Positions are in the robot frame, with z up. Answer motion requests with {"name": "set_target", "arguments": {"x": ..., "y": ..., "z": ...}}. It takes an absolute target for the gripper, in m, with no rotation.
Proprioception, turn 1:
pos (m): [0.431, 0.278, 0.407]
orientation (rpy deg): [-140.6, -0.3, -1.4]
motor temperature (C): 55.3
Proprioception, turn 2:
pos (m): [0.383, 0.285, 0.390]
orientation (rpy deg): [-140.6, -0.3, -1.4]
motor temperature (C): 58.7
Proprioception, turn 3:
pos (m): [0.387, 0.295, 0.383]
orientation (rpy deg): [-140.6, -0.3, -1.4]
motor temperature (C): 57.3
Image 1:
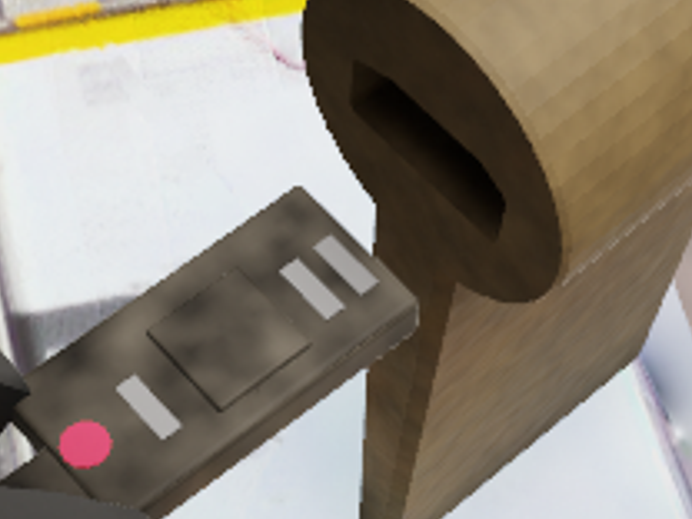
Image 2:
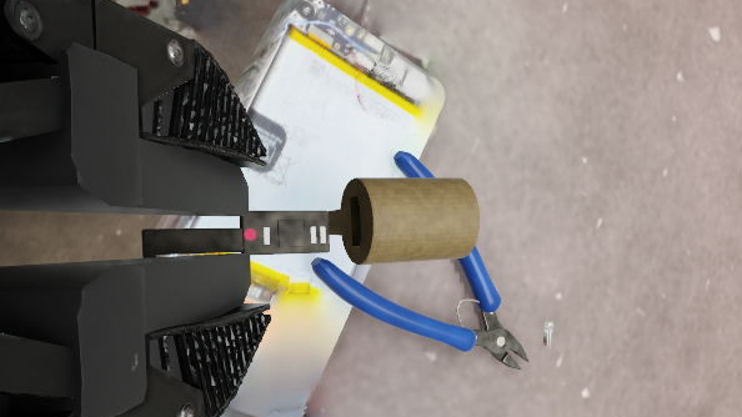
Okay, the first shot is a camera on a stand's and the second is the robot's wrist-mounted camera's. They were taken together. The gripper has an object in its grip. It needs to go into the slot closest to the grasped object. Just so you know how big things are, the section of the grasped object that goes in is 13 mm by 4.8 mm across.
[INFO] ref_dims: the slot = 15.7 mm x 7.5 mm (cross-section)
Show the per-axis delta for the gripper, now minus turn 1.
[-0.044, 0.017, -0.024]

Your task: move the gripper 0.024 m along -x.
{"name": "set_target", "arguments": {"x": 0.363, "y": 0.295, "z": 0.383}}

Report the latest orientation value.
[-140.6, -0.3, -1.4]
